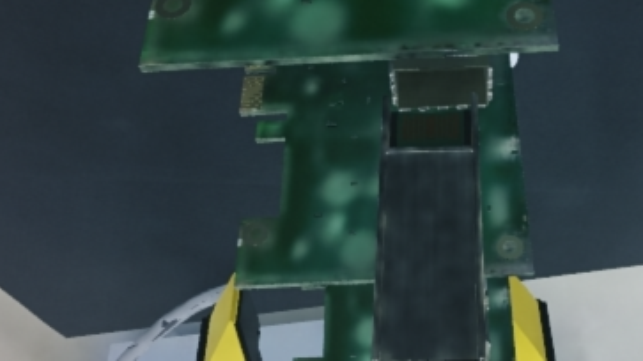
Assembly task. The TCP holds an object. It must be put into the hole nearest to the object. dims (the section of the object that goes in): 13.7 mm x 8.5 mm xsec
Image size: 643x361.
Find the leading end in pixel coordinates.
x=431, y=107
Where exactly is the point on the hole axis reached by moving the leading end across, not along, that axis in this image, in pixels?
x=443, y=124
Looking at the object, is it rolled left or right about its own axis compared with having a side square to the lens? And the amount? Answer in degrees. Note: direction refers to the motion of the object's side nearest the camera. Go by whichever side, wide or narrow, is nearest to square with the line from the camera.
left, 3°
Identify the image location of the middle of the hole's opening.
x=441, y=87
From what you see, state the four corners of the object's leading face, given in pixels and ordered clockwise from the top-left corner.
x=381, y=90, x=478, y=88, x=478, y=122, x=386, y=125
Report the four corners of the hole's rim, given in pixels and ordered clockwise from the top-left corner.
x=394, y=70, x=487, y=66, x=487, y=104, x=398, y=108
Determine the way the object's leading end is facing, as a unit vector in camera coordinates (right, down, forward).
[0.00, -0.76, 0.65]
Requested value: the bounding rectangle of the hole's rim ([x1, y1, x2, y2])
[394, 66, 487, 108]
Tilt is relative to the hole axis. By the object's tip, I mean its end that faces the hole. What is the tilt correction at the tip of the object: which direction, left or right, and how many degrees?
Left, 2°
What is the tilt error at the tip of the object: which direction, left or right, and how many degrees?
Right, 2°
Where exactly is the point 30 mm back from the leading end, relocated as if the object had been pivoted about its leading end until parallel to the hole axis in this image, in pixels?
x=438, y=300
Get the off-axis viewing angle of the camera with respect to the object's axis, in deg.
53°
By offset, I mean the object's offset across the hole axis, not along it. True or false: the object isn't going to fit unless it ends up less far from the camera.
False
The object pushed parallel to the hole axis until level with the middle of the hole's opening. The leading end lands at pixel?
x=429, y=70
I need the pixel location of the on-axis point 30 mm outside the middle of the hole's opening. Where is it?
x=450, y=266
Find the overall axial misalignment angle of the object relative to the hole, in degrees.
2°
